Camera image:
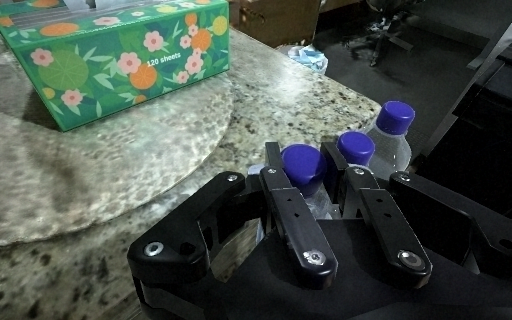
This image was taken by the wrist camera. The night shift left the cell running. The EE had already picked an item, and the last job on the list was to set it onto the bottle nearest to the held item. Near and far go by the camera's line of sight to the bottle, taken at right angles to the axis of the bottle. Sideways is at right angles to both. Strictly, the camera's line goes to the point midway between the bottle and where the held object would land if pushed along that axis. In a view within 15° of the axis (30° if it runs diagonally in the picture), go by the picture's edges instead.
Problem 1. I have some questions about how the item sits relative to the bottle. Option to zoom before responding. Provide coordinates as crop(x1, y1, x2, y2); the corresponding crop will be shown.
crop(250, 140, 370, 260)
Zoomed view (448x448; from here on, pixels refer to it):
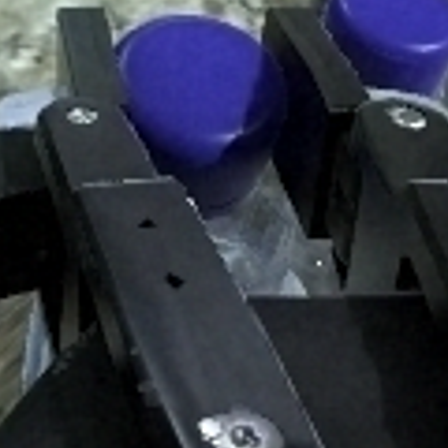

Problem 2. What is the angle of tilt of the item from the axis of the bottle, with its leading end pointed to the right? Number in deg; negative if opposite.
-1

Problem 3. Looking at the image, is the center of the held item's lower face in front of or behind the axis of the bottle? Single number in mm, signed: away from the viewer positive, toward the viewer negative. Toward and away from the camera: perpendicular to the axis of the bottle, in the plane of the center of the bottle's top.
3.1

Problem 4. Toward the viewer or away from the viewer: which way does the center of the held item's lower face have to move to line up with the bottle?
toward

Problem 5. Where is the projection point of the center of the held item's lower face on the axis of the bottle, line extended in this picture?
[244, 185]

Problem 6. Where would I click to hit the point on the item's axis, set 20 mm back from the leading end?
[198, 75]

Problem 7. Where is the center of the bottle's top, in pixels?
[229, 227]

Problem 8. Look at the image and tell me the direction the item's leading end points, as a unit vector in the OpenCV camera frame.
[-0.05, 0.64, 0.77]

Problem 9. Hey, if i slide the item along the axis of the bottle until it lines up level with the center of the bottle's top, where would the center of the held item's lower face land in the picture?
[166, 191]

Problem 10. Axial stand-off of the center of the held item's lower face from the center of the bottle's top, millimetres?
11.9 mm

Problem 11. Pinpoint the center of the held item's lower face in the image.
[177, 149]
